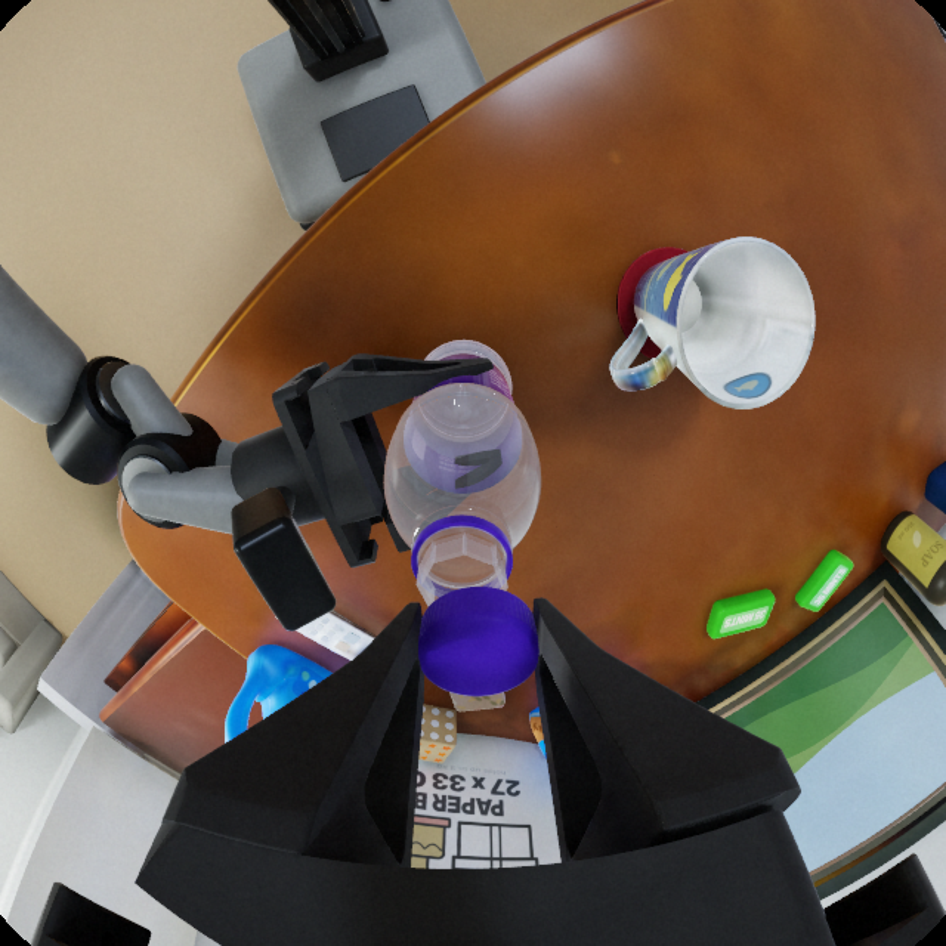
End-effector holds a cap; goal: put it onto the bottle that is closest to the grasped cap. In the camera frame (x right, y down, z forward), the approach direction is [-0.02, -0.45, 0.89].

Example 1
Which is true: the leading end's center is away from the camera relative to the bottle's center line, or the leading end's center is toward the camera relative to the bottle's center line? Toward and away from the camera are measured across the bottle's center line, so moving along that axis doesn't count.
Away

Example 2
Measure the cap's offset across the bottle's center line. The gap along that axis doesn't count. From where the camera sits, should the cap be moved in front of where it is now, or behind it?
in front

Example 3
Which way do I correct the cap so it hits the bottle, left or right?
left
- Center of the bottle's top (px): [462, 587]
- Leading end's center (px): [477, 630]
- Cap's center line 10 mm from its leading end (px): [478, 658]
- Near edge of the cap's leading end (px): [477, 585]
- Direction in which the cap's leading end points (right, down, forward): [-0.02, -0.40, 0.92]
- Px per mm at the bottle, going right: 3.7
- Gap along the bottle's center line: 10.2 mm
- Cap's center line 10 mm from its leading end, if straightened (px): [478, 659]
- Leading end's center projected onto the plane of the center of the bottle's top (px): [476, 603]
